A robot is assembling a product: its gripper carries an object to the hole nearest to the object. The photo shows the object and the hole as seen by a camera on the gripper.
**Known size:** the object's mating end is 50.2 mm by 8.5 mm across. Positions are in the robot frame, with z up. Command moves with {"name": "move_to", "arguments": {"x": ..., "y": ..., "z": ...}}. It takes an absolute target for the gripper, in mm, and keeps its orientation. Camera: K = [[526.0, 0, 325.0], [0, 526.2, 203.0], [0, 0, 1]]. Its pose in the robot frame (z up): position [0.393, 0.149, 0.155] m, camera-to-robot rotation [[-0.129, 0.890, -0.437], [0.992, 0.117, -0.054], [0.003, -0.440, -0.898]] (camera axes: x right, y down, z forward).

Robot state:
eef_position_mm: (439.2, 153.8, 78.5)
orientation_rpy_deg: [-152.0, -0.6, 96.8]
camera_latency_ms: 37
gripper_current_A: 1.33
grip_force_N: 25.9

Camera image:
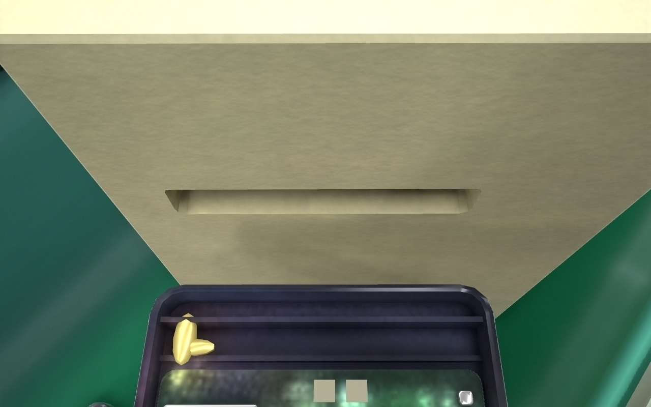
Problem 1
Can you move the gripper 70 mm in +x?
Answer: {"name": "move_to", "arguments": {"x": 509.2, "y": 153.8, "z": 78.5}}
